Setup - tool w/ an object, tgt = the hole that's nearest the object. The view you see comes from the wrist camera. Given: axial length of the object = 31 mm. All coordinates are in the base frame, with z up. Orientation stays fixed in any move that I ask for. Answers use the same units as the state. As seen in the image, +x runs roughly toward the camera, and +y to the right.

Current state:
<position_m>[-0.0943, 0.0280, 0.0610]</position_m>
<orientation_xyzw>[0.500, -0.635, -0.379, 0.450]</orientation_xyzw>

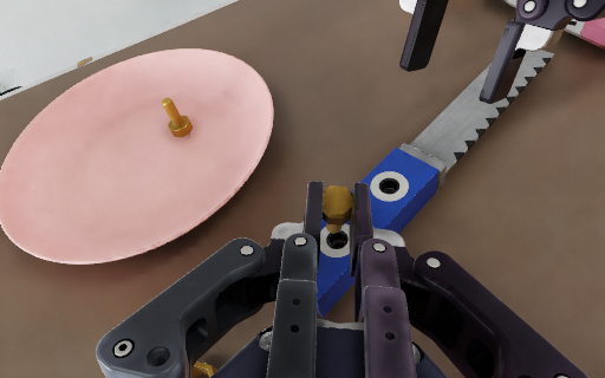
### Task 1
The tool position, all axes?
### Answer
[-0.0943, 0.0280, 0.0610]

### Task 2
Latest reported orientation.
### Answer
[0.500, -0.635, -0.379, 0.450]

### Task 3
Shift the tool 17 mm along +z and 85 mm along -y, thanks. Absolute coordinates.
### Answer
[-0.0943, -0.0570, 0.0780]
